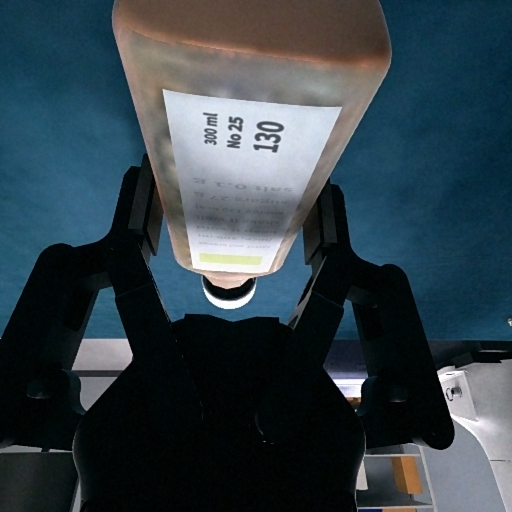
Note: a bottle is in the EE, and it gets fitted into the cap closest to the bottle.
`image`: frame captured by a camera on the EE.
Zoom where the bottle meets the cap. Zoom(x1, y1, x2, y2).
zoom(50, 20, 350, 320)
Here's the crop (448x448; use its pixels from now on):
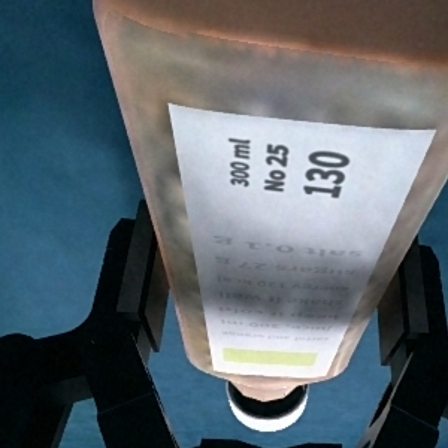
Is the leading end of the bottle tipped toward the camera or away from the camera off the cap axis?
away
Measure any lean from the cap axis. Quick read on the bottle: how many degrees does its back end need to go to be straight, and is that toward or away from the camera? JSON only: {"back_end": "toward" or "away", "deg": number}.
{"back_end": "away", "deg": 8}
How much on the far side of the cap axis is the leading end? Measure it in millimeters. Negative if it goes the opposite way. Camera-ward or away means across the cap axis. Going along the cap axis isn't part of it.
-1.7
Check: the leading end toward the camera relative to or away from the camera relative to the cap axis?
toward
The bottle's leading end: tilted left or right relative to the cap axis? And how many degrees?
left, 4 degrees
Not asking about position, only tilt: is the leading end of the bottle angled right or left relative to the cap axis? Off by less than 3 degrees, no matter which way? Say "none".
left
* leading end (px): (265, 364)
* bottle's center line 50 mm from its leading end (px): (272, 312)
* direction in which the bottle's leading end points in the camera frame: [-0.13, 0.40, 0.91]
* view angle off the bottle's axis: 22 degrees
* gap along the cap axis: 20.9 mm
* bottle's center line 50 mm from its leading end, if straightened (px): (261, 296)
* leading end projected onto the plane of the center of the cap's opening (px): (267, 385)
